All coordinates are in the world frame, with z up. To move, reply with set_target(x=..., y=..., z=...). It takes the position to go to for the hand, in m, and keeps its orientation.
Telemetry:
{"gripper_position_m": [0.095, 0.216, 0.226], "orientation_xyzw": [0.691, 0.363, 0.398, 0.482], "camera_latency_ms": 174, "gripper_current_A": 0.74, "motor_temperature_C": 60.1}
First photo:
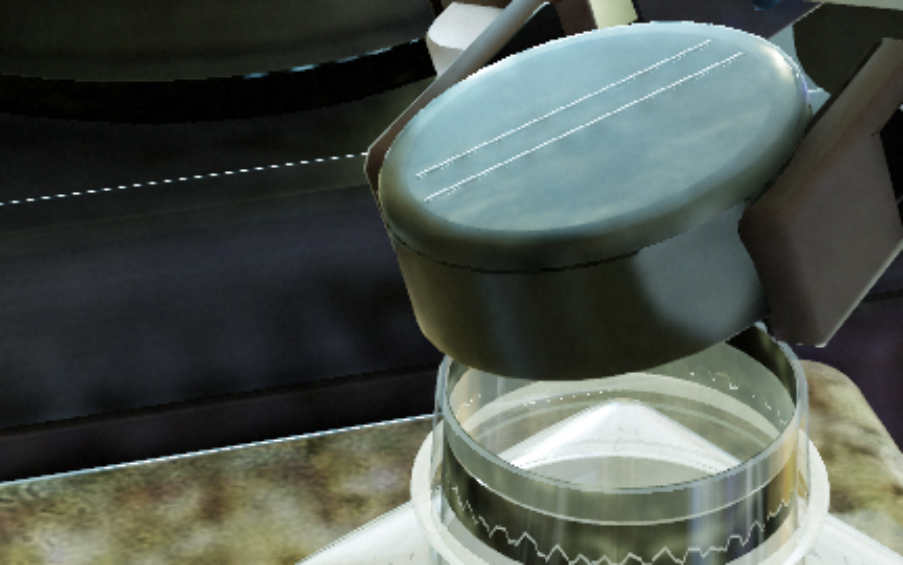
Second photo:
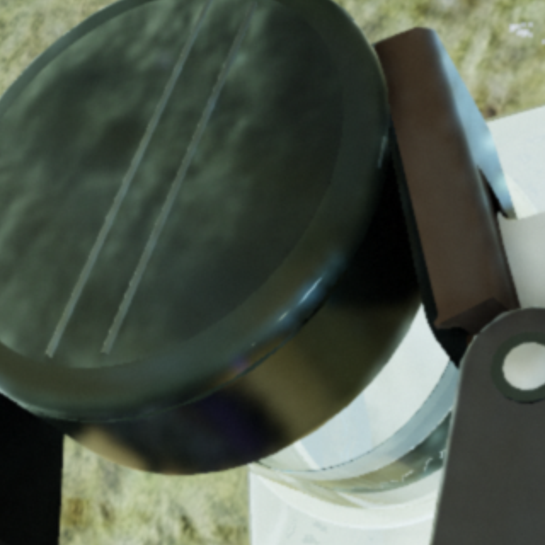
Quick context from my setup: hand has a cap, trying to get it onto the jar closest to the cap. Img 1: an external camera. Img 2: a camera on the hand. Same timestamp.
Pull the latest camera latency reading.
174 ms
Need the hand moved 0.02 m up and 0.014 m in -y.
set_target(x=0.095, y=0.202, z=0.246)
